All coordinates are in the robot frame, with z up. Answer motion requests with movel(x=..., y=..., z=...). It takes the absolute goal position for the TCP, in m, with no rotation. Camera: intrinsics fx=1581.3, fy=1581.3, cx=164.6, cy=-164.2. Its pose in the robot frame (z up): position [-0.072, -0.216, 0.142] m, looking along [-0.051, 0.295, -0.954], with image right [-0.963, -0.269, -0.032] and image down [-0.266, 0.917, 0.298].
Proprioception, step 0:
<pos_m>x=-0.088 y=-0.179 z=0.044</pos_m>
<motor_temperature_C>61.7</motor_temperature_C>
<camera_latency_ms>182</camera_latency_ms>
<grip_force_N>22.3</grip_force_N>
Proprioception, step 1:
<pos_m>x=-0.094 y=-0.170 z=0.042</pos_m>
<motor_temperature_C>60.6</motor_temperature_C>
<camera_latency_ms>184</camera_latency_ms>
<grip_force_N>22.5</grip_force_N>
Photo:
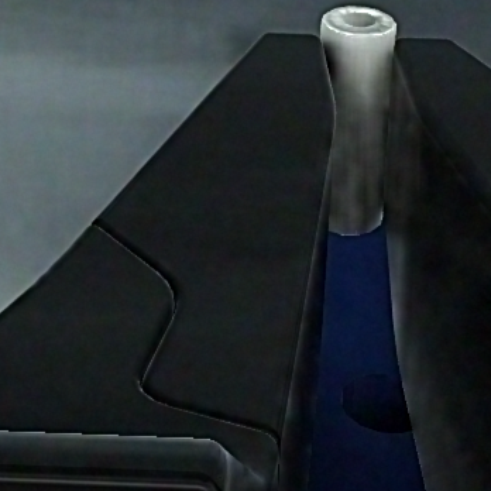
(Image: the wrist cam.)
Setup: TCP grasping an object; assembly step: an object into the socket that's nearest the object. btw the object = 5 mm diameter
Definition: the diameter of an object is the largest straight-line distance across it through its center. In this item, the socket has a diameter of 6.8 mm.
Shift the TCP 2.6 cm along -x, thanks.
movel(x=-0.120, y=-0.170, z=0.042)
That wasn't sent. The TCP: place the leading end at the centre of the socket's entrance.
movel(x=-0.102, y=-0.155, z=0.040)
